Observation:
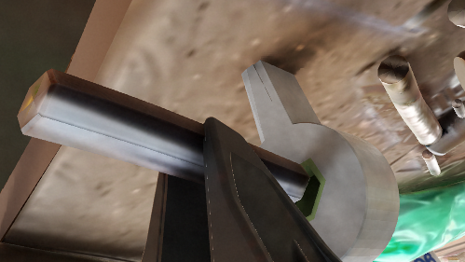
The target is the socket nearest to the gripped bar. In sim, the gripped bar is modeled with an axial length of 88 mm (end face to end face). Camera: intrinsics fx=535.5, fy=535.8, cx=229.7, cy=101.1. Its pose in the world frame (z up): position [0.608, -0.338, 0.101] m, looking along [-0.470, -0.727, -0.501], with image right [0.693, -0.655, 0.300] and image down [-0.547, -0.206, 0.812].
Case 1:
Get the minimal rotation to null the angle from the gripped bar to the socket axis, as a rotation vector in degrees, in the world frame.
[7, 0, 1]
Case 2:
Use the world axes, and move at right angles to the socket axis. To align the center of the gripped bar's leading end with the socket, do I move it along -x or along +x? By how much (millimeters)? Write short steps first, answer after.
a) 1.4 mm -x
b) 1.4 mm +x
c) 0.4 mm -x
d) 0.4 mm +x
Move toward the bottom of the picture ≈ 2.5 mm, along [-0.57, 0.00, 0.82]
Move to the far side ≈ 0.0 mm, along [-0.82, 0.00, -0.57]
x: 2.5 × -0.57 + 0.0 × -0.82 = -1.4 mm
Answer: a
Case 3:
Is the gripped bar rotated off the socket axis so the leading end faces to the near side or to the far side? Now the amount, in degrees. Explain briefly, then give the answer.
Leading end at [295, 187]
50 mm back along its center line: [175, 147]
If it were straight, that would be at [178, 169]
The difference has a component of 7.8 px to the far side
At about 2.76 px/mm, that's 7.8 / 2.76 = 2.8 mm
Its back end leans asin(2.8 / 50) = 3° that way, so its leading end points to the near side
Answer: 3 degrees to the near side
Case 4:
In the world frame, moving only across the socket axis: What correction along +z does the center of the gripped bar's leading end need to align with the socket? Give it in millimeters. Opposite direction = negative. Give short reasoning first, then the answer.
Move toward the bottom of the picture ≈ 2.5 mm, along [-0.57, 0.00, 0.82]
Move to the far side ≈ 0.0 mm, along [-0.82, 0.00, -0.57]
z: 2.5 × 0.82 + 0.0 × -0.57 = 2.0 mm
Answer: 2.0
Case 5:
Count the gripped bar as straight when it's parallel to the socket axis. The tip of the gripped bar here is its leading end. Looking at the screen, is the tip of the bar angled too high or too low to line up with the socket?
Too low
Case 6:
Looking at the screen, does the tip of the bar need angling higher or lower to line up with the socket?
Higher
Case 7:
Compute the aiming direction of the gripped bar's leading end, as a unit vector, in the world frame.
[-0.01, -0.99, 0.12]
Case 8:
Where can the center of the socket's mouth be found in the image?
[297, 196]
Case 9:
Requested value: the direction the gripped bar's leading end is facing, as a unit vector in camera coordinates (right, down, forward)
[0.68, 0.31, 0.67]
